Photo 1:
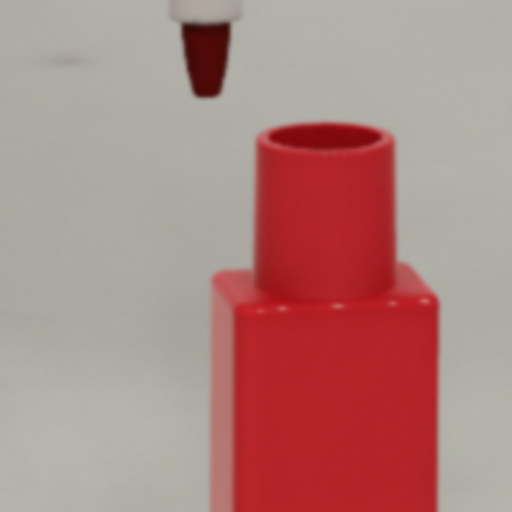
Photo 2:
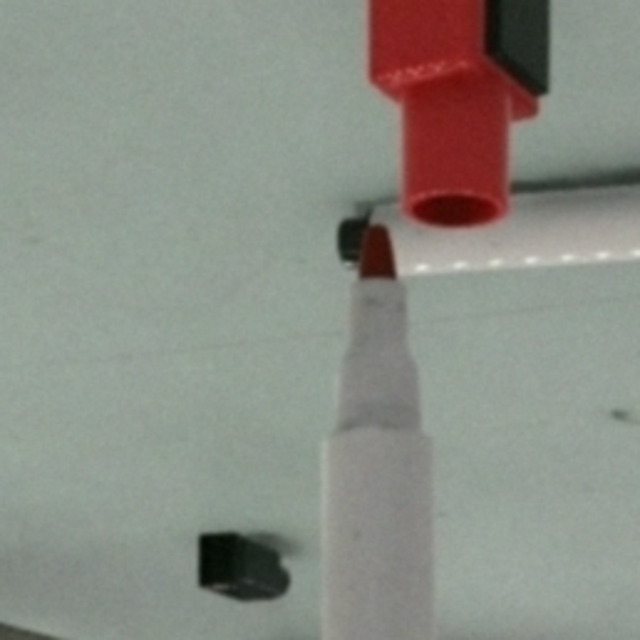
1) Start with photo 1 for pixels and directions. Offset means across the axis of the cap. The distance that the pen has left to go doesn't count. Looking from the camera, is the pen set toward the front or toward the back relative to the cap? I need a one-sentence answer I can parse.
It is set toward the front.
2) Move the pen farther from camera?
Yes
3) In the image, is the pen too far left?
Yes
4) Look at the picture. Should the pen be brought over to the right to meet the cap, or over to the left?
right
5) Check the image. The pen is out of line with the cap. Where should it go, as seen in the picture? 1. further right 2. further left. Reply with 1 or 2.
1
